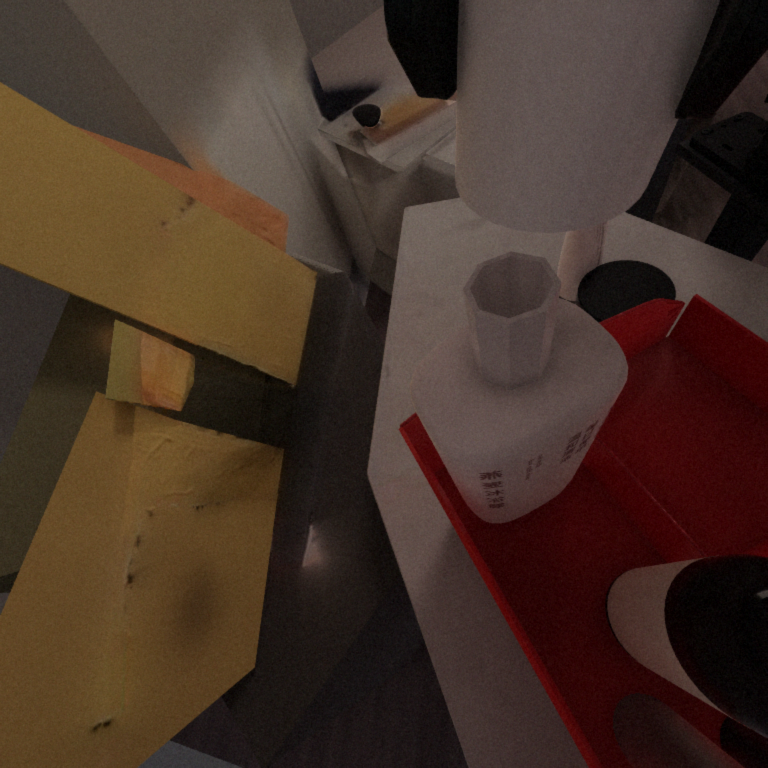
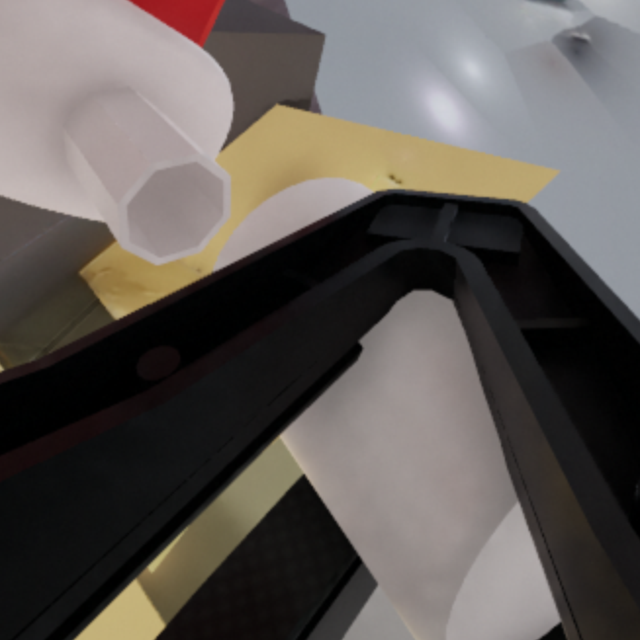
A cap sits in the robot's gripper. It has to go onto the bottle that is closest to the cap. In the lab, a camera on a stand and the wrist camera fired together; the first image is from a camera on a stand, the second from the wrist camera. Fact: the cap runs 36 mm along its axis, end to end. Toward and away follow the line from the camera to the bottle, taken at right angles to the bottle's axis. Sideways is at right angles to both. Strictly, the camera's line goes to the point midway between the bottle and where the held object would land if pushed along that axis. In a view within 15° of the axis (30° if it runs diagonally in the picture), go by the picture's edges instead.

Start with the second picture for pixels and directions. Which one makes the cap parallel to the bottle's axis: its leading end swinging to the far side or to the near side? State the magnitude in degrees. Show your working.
If it were straight, the cap would be seen about 52° from end-on
It's seen about 45° from end-on
Its tail end leans 52 - 45 = 7° to the near side, so its leading end points to the far side
So: 7 deg to the near side

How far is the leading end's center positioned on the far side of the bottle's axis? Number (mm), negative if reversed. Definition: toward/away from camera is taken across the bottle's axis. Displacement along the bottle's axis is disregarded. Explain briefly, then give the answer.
The second picture: leading end at (307, 278), bottle at (178, 210)
The first picture: leading end at (546, 170), bottle at (509, 286)
Let g be the gap along the axis, d the offset away from the second picture's camera, and s the offset to the right in the second picture
s ≈ 6.9 mm
In the second picture it looks 16.0 mm out along the axis: 0.63 g + 0.77 d - 0.04 s = 16.0
In the first picture it looks 5.1 mm across the axis (right is positive): -0.98 d + 0.17 s = 5.1
Solving: g = 30.7 mm, d = -4.0 mm
So: -4.0

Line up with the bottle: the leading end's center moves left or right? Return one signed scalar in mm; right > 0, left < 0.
-6.9

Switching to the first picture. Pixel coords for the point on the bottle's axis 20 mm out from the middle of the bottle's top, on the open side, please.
(509, 210)

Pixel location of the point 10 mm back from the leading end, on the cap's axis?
(564, 90)

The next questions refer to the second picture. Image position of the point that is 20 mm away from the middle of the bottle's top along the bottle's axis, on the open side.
(237, 281)

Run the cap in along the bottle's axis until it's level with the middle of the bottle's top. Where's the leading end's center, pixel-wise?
(197, 167)

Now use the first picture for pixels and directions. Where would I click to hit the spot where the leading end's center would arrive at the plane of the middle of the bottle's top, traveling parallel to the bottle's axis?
(535, 306)
